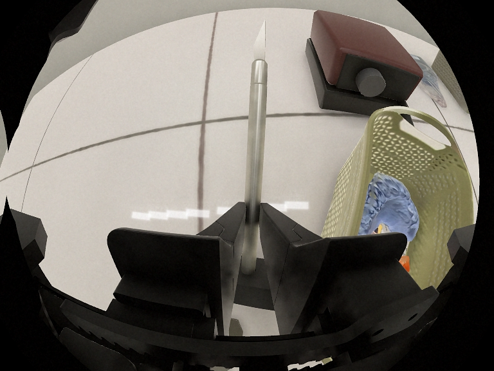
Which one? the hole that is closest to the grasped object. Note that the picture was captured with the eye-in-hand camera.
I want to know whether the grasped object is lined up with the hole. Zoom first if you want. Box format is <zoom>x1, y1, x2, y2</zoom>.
<zoom>210, 200, 310, 300</zoom>
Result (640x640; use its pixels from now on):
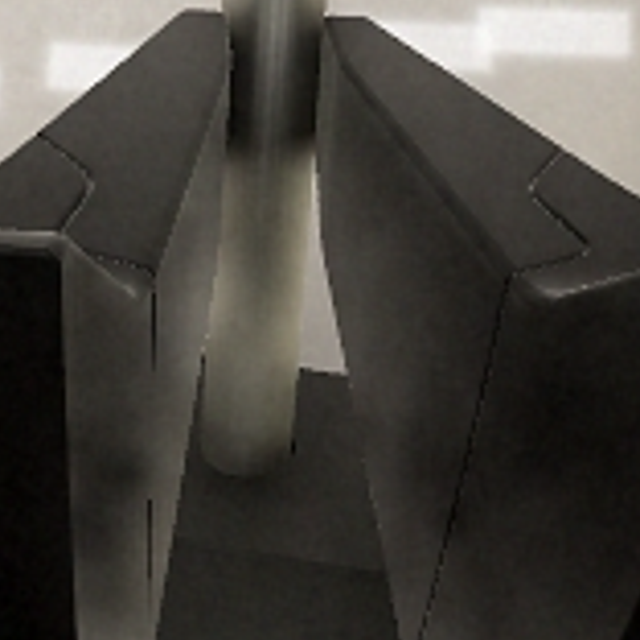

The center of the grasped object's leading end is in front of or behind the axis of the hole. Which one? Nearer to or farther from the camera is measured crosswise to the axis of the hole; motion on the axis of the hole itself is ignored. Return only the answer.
In front

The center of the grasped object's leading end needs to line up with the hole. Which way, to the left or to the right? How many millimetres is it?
0.0 mm
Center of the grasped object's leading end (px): (245, 455)
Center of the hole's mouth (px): (246, 443)
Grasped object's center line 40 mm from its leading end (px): (267, 105)
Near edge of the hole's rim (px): (244, 472)

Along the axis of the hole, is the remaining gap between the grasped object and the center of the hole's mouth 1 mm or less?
Yes
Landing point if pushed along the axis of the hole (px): (245, 458)
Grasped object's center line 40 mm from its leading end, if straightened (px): (268, 102)
